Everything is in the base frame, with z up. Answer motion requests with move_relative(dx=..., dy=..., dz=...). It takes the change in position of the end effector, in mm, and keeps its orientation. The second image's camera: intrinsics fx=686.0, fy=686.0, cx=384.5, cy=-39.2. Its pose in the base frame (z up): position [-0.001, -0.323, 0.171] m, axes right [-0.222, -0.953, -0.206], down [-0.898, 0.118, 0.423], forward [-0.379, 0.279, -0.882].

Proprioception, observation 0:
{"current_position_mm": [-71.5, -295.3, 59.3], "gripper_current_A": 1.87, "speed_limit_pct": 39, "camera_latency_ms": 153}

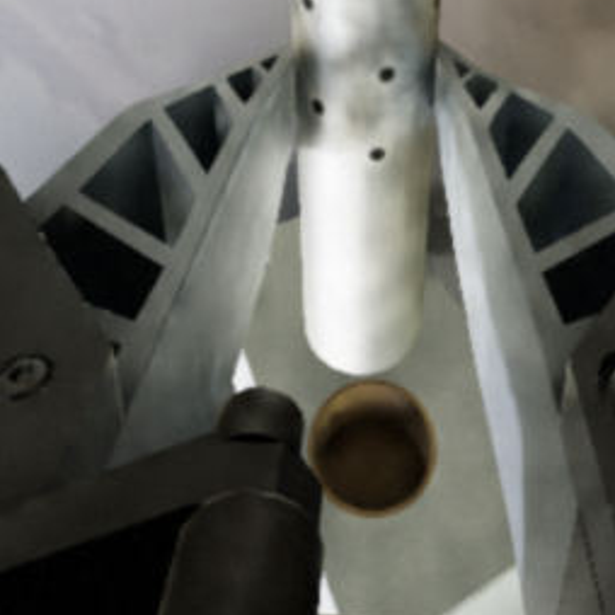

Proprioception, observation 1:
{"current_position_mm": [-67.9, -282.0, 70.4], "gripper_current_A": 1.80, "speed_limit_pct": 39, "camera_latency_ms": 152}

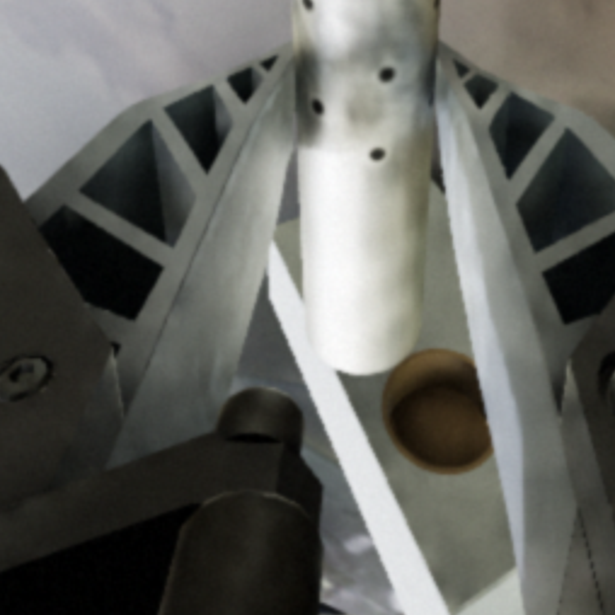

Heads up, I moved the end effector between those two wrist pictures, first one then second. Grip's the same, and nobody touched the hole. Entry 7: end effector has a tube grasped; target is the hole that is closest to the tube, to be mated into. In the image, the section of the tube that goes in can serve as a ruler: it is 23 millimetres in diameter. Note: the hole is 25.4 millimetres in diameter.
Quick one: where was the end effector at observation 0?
[-71.5, -295.3, 59.3]
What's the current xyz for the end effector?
[-67.9, -282.0, 70.4]
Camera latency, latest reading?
152 ms
